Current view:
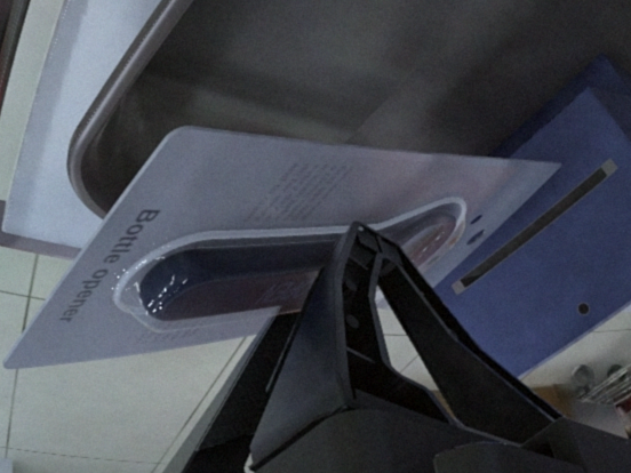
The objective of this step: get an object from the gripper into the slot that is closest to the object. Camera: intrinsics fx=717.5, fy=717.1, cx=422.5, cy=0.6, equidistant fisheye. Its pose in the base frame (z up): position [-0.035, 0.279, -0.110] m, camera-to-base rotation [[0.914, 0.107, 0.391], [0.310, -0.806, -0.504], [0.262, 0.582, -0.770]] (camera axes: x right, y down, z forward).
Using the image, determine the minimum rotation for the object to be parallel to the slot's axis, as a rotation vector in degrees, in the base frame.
[1, -2, 4]

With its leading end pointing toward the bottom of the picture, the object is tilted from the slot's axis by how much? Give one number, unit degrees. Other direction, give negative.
0

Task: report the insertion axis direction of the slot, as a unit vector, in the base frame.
[0.84, -0.39, -0.37]

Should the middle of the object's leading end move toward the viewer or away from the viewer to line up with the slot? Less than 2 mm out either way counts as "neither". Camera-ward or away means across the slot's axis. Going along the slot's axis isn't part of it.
neither

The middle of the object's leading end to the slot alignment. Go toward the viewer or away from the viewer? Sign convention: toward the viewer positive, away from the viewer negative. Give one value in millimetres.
0

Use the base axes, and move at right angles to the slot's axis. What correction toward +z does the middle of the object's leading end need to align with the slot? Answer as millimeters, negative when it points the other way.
+2

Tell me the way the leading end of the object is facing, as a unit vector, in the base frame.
[0.80, -0.45, -0.39]

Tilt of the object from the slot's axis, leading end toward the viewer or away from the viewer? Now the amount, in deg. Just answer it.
Away, 4 deg

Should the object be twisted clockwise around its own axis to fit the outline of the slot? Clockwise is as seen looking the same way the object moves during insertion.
Yes

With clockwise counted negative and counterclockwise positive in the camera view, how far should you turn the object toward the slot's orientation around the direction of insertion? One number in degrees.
-5°

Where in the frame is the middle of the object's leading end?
(489, 234)

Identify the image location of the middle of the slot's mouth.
(530, 231)

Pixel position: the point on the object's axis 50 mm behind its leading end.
(416, 245)

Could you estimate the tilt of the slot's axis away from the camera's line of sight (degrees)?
26 deg

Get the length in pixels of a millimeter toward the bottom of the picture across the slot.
2.6

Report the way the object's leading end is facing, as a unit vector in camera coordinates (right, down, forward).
[0.49, 0.22, 0.84]

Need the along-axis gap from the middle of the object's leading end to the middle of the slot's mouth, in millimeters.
32 mm

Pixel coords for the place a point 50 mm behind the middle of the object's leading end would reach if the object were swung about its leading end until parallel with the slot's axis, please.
(406, 247)

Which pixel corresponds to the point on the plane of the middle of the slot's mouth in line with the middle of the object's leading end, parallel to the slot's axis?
(529, 226)
